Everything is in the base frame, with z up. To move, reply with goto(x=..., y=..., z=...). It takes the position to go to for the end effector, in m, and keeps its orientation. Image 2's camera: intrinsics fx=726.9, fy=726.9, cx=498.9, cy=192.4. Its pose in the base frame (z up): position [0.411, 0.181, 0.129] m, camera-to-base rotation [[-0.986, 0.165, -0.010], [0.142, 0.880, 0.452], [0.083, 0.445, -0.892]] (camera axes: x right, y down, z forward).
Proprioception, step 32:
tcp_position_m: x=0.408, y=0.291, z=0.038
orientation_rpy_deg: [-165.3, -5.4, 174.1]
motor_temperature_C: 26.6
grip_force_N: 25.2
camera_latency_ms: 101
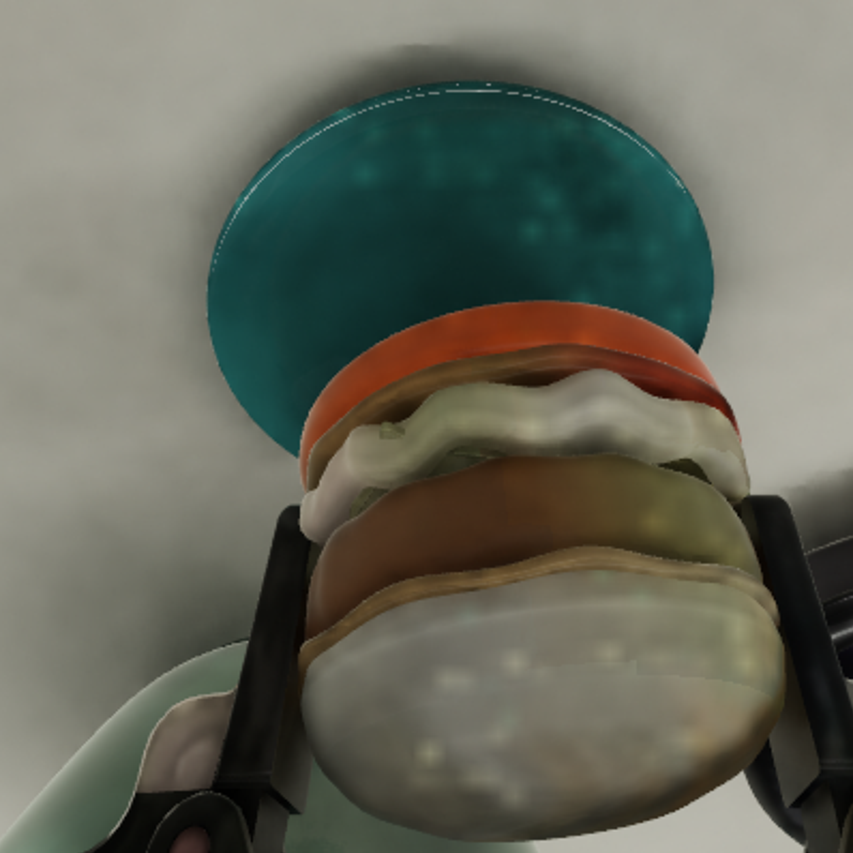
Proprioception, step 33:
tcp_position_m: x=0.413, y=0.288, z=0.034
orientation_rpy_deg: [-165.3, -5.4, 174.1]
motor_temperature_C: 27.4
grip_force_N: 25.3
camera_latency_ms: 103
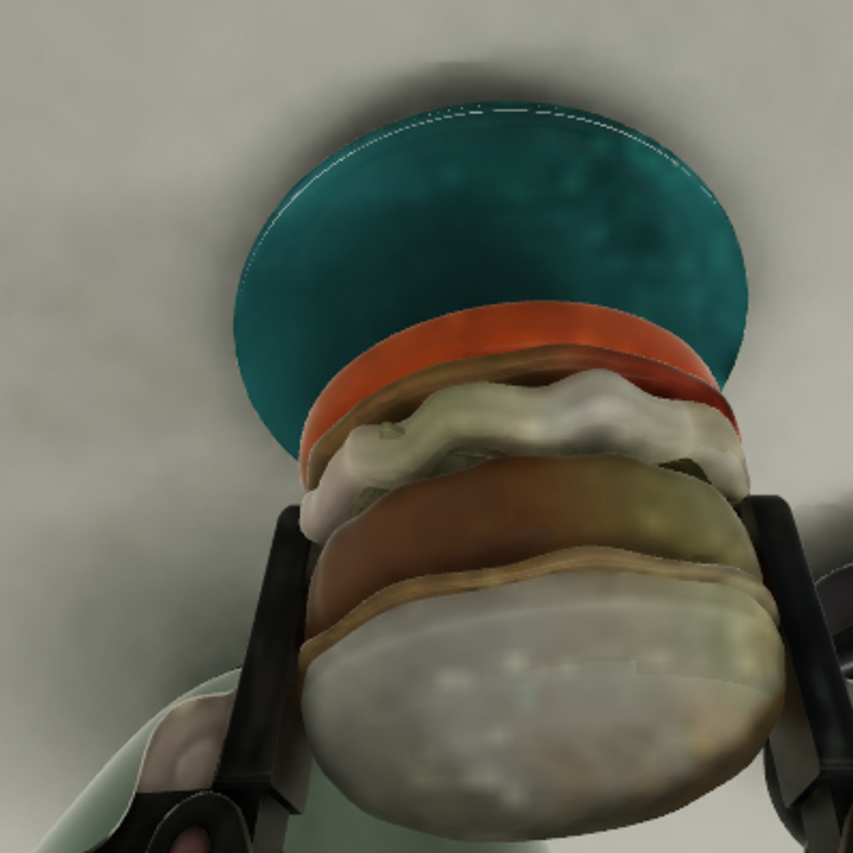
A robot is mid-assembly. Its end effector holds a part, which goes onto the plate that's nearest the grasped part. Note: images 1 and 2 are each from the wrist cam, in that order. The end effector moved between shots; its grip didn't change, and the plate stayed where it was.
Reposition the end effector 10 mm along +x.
goto(x=0.423, y=0.288, z=0.034)
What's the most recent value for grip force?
25.3 N
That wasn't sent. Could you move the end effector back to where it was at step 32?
goto(x=0.408, y=0.291, z=0.038)
